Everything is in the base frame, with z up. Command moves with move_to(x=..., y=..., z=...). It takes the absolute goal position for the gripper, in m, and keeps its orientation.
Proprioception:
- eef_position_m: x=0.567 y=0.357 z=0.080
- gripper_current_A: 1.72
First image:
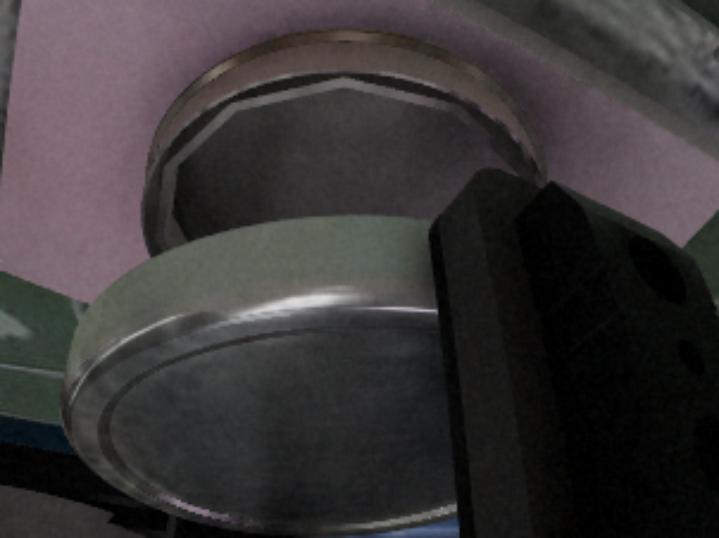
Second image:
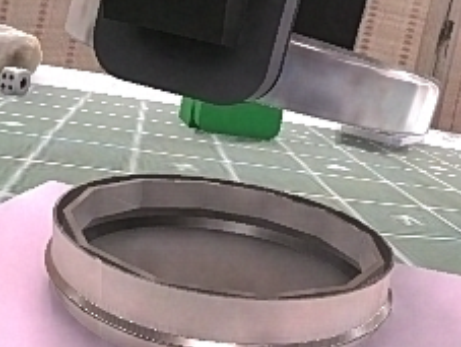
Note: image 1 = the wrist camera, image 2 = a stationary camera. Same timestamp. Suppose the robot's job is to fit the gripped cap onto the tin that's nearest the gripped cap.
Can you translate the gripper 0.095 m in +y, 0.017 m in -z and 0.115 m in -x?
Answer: move_to(x=0.452, y=0.452, z=0.063)

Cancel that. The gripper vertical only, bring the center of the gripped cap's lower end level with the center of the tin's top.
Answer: move_to(x=0.567, y=0.357, z=0.053)
